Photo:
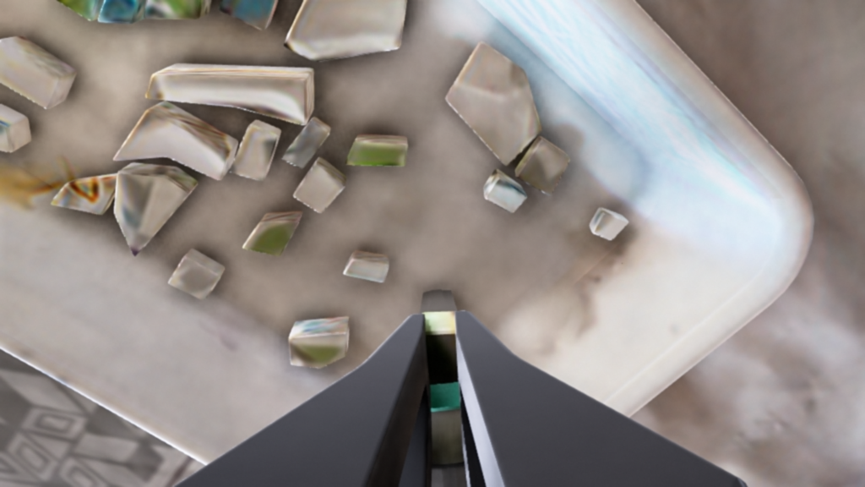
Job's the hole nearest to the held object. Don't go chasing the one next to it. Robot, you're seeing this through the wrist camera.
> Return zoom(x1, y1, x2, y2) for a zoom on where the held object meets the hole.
zoom(370, 270, 550, 450)
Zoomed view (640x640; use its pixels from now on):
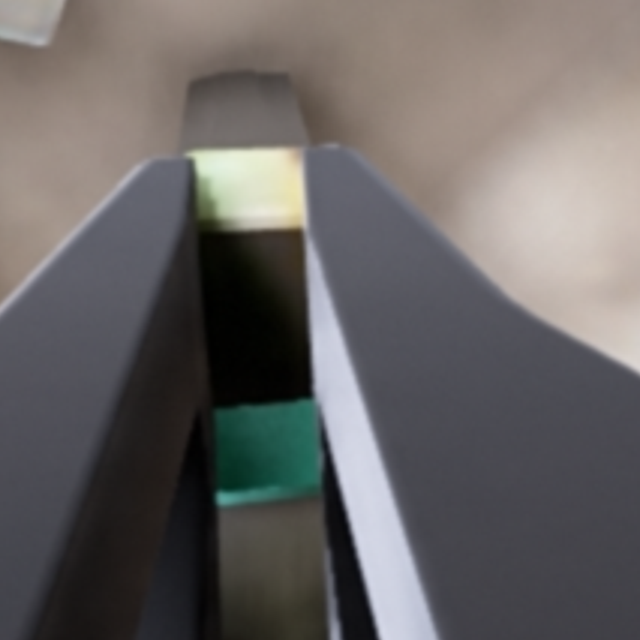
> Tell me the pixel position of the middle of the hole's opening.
(261, 440)
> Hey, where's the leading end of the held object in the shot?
(261, 367)
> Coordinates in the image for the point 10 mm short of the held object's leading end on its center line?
(250, 222)
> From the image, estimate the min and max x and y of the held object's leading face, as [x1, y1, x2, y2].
[205, 321, 321, 416]
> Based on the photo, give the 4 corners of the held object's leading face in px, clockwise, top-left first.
(205, 328), (312, 321), (321, 408), (207, 416)
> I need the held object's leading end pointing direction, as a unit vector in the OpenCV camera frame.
[0.07, 0.90, 0.43]
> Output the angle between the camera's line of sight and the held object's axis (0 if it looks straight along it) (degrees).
52 deg
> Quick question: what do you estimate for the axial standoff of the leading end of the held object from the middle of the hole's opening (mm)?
8.7 mm
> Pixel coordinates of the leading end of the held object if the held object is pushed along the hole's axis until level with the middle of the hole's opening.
(272, 484)
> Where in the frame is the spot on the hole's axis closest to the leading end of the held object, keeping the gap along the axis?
(250, 325)
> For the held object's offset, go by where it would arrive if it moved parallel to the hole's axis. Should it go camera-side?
No.
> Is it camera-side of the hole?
Yes.
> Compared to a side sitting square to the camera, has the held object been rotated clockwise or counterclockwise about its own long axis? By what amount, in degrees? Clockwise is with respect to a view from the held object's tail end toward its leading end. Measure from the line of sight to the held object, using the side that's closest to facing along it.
Clockwise, 1 deg
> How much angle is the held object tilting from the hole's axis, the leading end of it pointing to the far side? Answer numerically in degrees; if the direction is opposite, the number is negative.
-1
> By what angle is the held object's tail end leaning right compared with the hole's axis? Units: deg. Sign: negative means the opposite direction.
1
